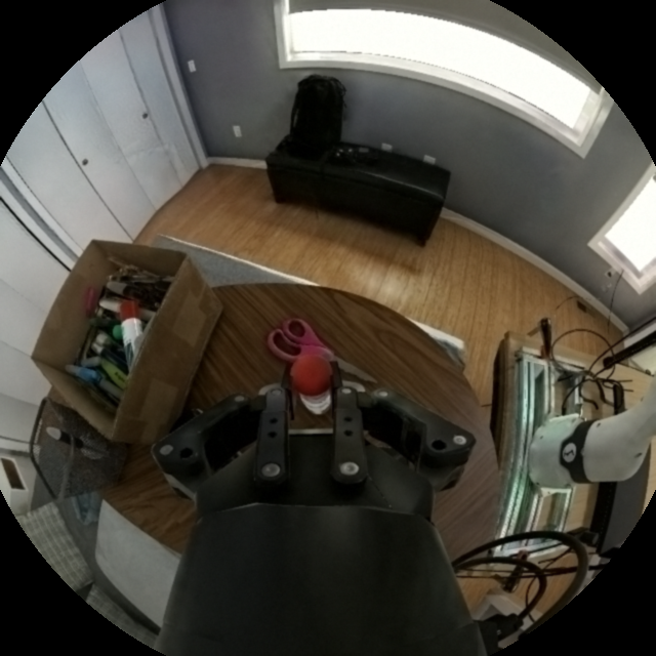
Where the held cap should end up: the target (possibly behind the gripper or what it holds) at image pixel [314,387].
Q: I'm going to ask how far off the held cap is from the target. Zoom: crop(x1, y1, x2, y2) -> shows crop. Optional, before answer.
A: crop(250, 310, 360, 420)
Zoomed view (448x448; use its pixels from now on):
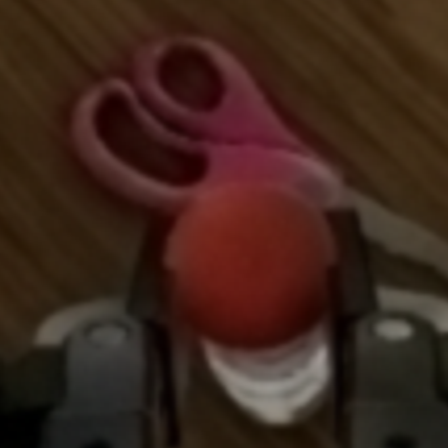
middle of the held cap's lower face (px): [256, 282]
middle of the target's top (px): [263, 314]
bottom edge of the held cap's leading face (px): [255, 358]
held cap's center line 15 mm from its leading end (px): [253, 272]
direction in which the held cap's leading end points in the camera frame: [-0.03, 0.31, 0.95]
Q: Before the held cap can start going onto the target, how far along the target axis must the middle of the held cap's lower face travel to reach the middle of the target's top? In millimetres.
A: Can't tell exactly when looking along the axis: about 0 to 18 mm. A side view would settle it.
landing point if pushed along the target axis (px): [258, 290]
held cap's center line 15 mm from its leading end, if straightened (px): [251, 263]
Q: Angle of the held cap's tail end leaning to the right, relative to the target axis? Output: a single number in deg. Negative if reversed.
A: 1
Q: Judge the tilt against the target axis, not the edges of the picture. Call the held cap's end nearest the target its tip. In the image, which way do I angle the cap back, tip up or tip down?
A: Tip down
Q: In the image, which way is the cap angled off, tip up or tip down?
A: Tip up
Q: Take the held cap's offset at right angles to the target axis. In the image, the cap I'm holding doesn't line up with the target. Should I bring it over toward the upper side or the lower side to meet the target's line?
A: lower
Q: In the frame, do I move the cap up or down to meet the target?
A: down
